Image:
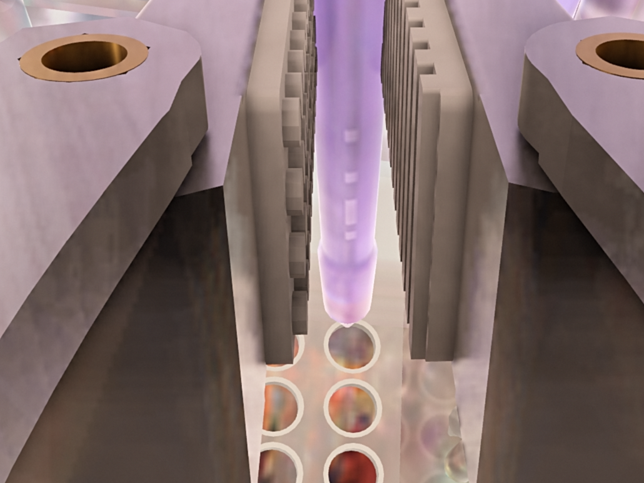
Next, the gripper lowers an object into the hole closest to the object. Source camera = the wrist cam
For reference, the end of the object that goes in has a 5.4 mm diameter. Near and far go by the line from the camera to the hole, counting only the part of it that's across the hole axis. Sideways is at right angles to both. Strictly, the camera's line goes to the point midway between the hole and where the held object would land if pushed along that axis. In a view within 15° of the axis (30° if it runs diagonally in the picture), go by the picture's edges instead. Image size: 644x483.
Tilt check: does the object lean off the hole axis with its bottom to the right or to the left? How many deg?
right, 8°
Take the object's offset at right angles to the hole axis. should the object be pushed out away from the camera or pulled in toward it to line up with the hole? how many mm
pulled in toward the camera, 2 mm
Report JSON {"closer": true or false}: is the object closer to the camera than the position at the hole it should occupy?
{"closer": false}
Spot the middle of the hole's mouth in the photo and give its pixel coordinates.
[352, 345]
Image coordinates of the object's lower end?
[347, 324]
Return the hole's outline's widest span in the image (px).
49 px
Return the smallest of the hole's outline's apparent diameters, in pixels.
46 px
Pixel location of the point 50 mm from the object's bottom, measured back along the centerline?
[347, 237]
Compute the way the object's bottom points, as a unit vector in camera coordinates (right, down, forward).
[-0.04, 0.43, 0.90]
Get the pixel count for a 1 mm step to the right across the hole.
4.2
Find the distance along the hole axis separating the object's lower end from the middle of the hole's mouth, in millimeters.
6 mm
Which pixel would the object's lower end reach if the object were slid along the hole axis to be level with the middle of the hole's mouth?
[343, 333]
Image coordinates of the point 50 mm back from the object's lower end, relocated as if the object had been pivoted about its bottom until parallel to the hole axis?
[388, 239]
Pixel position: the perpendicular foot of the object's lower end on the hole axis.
[356, 337]
